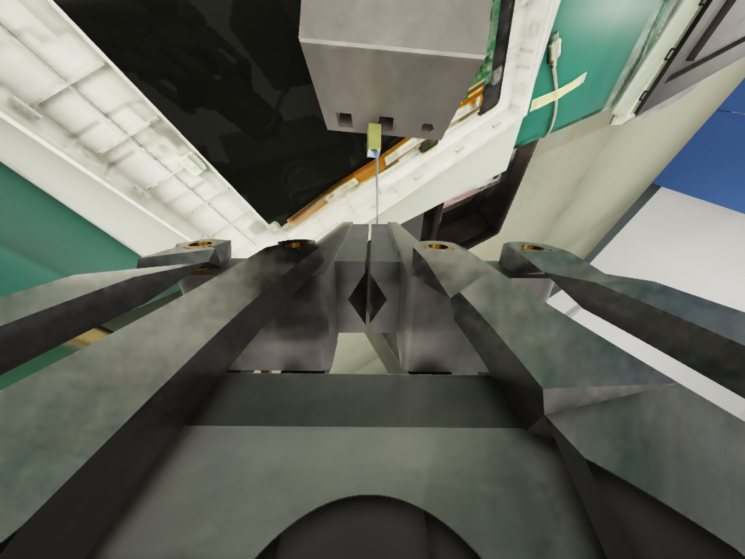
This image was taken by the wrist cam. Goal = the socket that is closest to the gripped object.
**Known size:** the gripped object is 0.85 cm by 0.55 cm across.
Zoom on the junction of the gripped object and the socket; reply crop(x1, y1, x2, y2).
crop(280, 90, 400, 210)
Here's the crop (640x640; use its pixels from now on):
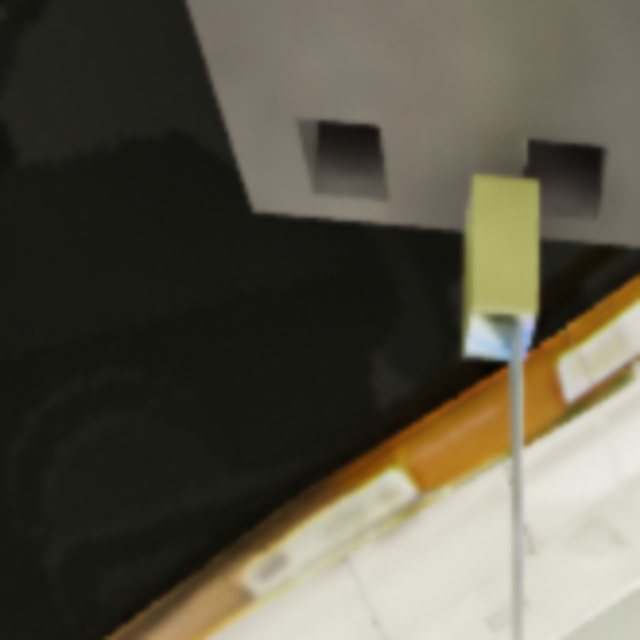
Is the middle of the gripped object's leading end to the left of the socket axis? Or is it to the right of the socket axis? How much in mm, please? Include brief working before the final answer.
Leading end at [500, 202], socket at [562, 181]
Gap along the axis ≈ 2.3 mm
Pushed straight in, it lands at [503, 175]
Its miss has a component of 60.1 px to the left
Scale that way ≈ 11.67 px/mm
Offset = 60.1 / 11.67 = 5.1 mm
So: 5.1 mm left
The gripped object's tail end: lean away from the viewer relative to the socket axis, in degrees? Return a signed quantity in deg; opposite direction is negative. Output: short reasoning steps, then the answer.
Leading end at [500, 202]
30 mm back along its center line: [496, 558]
If it were straight, that would be at [470, 556]
The difference has a component of 1.2 px away from the viewer
At about 3.78 px/mm, that's 1.2 / 3.78 = 0.3 mm
Its tail end leans asin(0.3 / 30) = 1° that way, so its leading end points toward the viewer
So: +1
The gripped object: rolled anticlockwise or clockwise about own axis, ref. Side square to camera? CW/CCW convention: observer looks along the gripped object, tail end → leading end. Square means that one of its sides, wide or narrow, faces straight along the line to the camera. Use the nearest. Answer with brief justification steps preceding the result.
Across its leading end, its midline runs from [468, 200] to [532, 205]
Square to the camera, that would run from [468, 202] to [532, 202]
So it's rolled about 6° clockwise
So: clockwise
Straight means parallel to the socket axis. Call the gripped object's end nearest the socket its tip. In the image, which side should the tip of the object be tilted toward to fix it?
Right
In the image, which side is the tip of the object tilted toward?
Left
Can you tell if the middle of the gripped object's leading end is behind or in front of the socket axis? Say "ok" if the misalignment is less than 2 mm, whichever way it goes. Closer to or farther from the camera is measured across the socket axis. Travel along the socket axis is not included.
ok
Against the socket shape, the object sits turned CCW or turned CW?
CW
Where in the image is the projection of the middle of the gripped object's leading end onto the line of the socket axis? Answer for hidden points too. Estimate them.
[560, 208]
